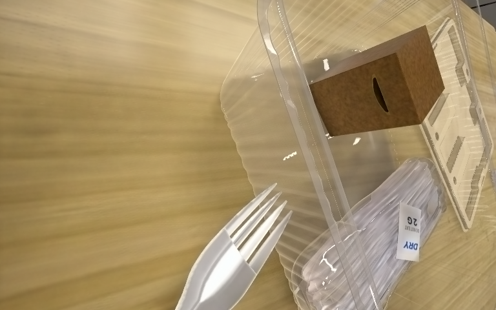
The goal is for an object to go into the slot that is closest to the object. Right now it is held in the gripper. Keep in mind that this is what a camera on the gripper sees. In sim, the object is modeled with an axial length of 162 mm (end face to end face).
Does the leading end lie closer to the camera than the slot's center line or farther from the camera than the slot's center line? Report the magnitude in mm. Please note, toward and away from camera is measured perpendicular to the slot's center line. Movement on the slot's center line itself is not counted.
closer, 0.7 mm
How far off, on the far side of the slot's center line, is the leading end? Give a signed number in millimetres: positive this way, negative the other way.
-0.7
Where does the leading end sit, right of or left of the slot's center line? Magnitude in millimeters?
right, 0.1 mm
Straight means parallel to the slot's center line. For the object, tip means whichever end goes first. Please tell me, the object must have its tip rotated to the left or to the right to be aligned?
To the right.
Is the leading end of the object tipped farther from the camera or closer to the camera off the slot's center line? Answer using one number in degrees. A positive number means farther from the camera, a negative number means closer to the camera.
+7
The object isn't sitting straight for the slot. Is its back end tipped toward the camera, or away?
Toward
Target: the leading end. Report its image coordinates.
(284, 196)
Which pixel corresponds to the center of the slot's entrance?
(378, 95)
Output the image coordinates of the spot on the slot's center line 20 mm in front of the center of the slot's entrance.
(366, 108)
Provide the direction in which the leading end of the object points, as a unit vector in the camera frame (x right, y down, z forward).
[0.59, -0.53, 0.61]
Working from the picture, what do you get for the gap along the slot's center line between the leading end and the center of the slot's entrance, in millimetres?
112.6 mm
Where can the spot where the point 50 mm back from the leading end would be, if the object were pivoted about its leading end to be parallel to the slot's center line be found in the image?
(207, 278)
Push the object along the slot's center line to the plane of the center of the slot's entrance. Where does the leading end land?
(379, 95)
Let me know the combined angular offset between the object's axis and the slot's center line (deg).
7°
